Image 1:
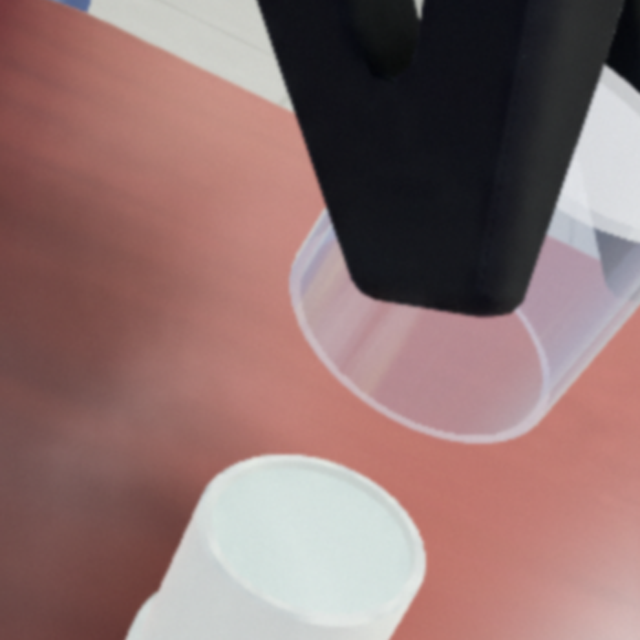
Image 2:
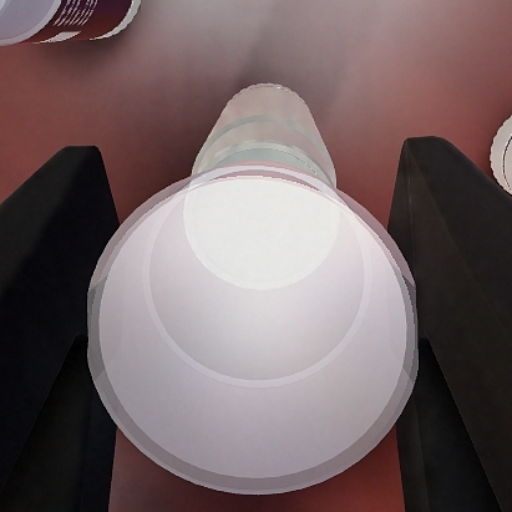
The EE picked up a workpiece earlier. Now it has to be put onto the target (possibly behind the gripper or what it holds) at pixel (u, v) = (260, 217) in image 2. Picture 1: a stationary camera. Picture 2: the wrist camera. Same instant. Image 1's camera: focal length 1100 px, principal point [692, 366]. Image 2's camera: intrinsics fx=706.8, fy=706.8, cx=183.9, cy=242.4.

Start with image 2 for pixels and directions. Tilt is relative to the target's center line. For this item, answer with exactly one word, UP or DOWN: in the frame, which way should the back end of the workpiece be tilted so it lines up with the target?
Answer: DOWN
